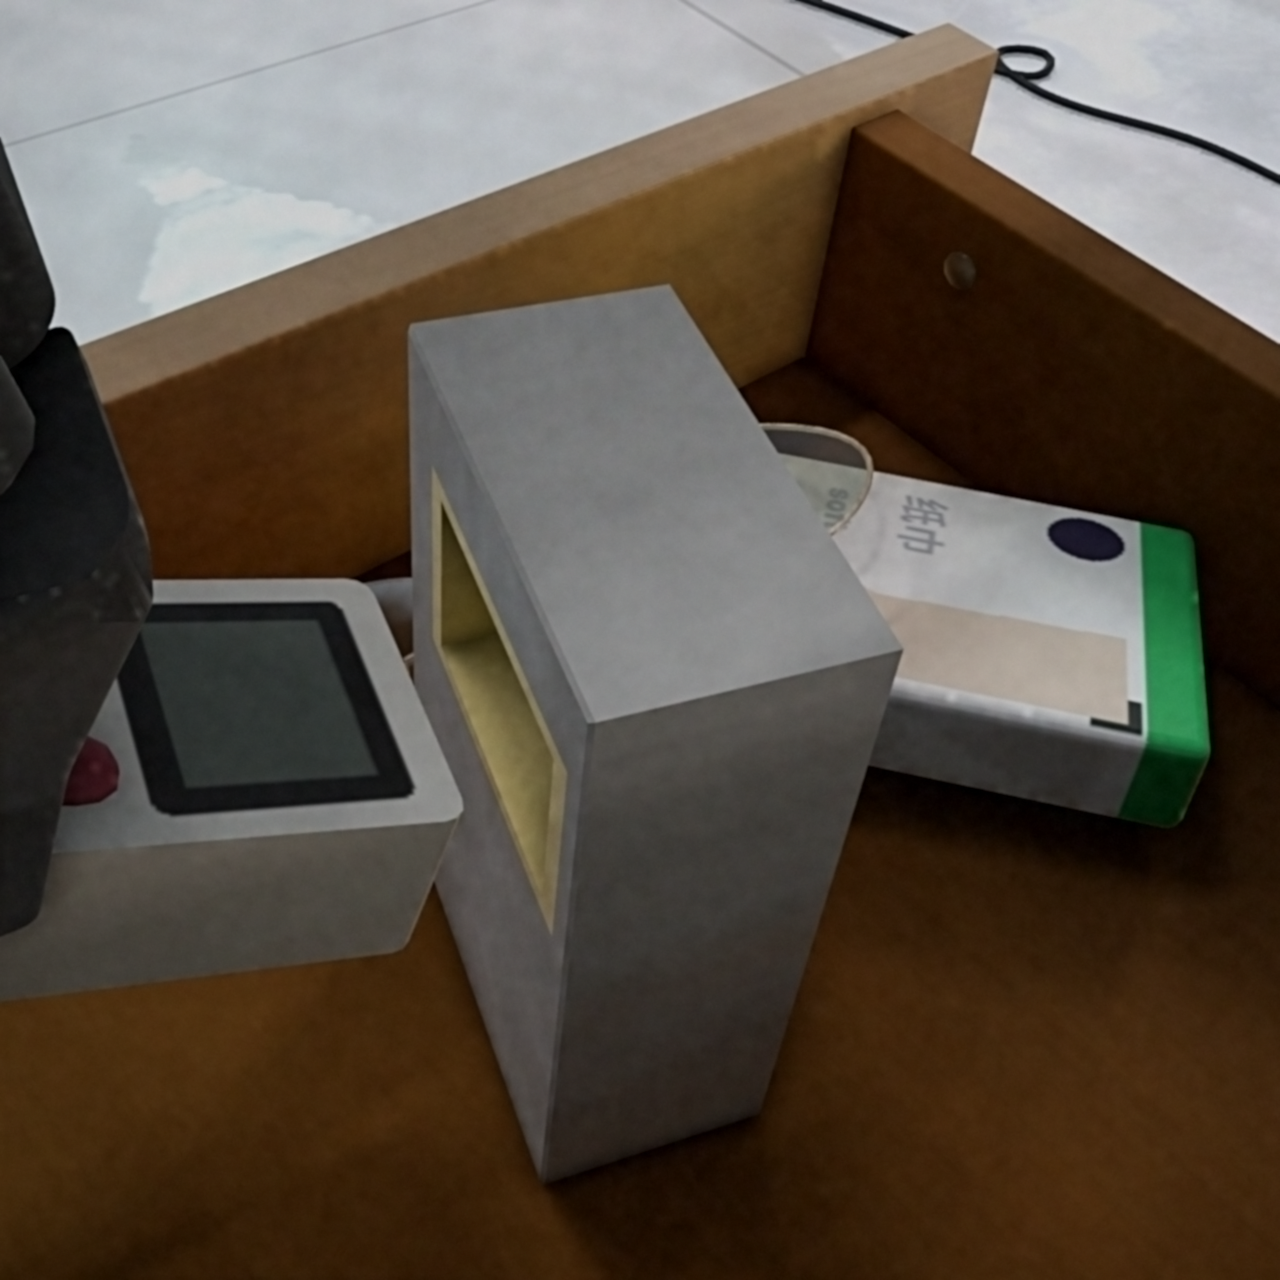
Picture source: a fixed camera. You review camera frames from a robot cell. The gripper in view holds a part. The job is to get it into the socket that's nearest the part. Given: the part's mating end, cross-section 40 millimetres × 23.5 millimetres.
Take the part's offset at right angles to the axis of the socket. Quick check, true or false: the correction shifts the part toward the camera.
False
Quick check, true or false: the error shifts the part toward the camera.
True
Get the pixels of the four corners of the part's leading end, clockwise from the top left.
(368, 580), (469, 816), (414, 947), (326, 712)
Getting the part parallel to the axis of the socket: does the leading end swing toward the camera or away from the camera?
toward
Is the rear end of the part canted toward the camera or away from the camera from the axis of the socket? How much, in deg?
13.9° toward
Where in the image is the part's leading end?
(391, 759)
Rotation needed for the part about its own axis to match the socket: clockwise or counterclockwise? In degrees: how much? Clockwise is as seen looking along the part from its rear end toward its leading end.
1.5° clockwise
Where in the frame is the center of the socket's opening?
(490, 696)
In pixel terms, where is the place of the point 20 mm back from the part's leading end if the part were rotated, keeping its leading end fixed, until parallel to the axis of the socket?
(226, 798)
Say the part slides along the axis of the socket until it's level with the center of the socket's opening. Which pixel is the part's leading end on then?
(504, 732)
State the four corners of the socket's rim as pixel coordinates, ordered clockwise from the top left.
(441, 500), (553, 759), (542, 898), (441, 645)
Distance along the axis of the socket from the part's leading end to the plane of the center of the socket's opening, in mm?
14.5 mm
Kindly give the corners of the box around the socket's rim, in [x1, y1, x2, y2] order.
[441, 500, 553, 898]
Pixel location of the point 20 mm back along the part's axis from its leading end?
(229, 769)
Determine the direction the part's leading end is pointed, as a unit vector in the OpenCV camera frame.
[0.86, -0.02, 0.52]
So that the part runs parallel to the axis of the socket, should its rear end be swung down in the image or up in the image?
down
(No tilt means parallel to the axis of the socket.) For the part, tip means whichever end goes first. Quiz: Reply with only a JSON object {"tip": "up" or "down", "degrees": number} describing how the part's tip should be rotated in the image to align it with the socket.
{"tip": "up", "degrees": 9.2}
